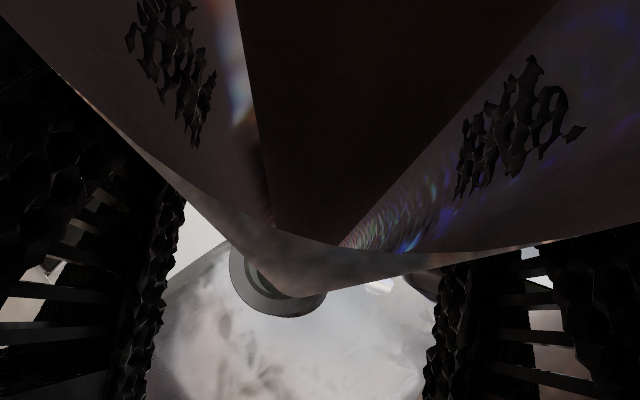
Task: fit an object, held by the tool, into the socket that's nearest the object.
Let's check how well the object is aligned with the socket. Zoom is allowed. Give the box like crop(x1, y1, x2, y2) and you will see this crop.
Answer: crop(230, 180, 420, 370)
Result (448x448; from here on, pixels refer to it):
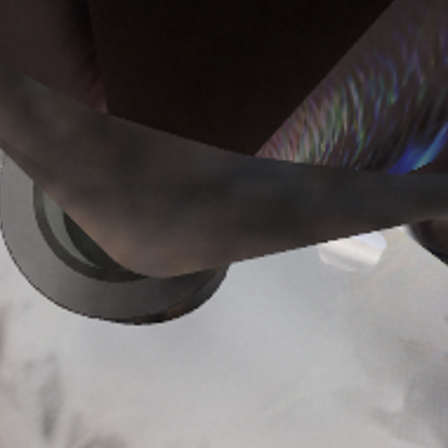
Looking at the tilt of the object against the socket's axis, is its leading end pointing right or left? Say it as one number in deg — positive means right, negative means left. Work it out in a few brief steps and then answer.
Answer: Leading end at (163, 198)
50 mm back along its center line: (168, 180)
If it were straight, that would be at (150, 175)
The difference has a component of 18.1 px right
At about 3.47 px/mm, that's 18.1 / 3.47 = 5.2 mm
Its tail end leans asin(5.2 / 50) = 6° that way, so its leading end points left
So: -6
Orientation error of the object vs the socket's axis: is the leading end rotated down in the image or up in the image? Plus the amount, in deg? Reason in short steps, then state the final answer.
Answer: Leading end at (163, 198)
50 mm back along its center line: (168, 180)
If it were straight, that would be at (150, 175)
The difference has a component of 4.7 px down in the image
At about 3.48 px/mm, that's 4.7 / 3.48 = 1.4 mm
Its tail end leans asin(1.4 / 50) = 2° that way, so its leading end points up in the image
So: 2° up
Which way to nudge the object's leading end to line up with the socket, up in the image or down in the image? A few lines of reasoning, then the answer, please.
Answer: Leading end at (163, 198), socket at (121, 188)
Gap along the axis ≈ 3.1 mm
Pushed straight in, it lands at (163, 199)
Its miss has a component of 10.9 px down in the image
Scale that way ≈ 2.86 px/mm
Offset = 10.9 / 2.86 = 3.8 mm
So: Up
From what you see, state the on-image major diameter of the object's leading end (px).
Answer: 155
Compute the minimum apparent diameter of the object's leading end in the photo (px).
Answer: 149
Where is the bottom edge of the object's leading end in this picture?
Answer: (161, 277)
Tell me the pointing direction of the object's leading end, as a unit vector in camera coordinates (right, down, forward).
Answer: [-0.09, 0.29, 0.95]
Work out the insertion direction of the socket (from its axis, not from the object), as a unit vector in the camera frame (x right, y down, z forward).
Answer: [0.02, 0.31, 0.95]
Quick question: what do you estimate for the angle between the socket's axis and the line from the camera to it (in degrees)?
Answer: 11
